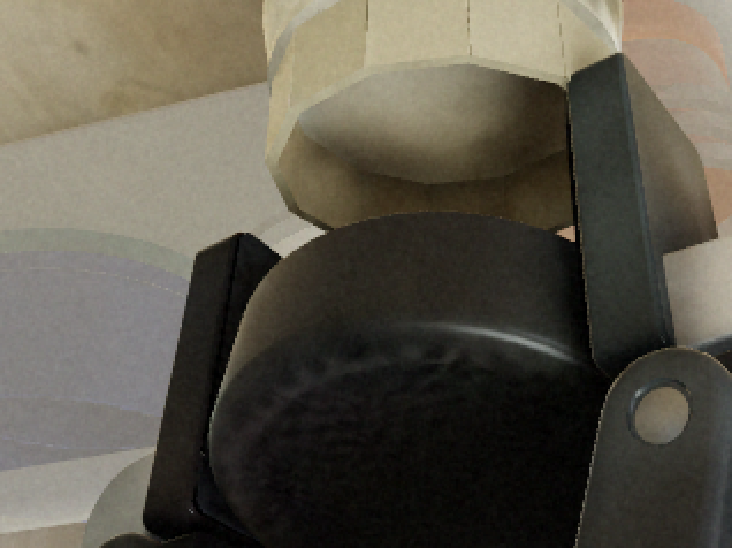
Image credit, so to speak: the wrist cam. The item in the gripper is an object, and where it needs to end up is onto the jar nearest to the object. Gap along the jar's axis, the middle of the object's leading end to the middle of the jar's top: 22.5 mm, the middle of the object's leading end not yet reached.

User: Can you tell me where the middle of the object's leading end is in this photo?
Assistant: (455, 369)
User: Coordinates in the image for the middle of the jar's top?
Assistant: (447, 170)
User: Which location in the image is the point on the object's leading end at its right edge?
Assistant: (677, 379)
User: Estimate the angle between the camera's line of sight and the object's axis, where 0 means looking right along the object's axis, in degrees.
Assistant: 51
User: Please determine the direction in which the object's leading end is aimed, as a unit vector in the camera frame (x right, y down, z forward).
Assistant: [0.07, -0.59, 0.80]
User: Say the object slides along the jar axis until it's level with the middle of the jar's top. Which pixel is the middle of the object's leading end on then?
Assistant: (450, 198)
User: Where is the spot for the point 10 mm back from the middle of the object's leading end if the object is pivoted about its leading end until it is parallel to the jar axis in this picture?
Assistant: (459, 459)
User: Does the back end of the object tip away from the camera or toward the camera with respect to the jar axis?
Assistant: Toward
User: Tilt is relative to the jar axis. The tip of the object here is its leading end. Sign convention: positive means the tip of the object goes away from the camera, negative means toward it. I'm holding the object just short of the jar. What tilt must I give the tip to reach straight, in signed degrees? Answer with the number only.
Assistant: -15
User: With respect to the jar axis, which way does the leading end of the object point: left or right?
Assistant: Right
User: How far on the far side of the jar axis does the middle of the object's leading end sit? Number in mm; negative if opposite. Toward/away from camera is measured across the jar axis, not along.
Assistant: 6.2
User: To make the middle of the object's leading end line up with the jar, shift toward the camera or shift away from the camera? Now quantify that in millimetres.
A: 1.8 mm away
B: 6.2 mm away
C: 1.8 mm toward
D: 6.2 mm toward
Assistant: D
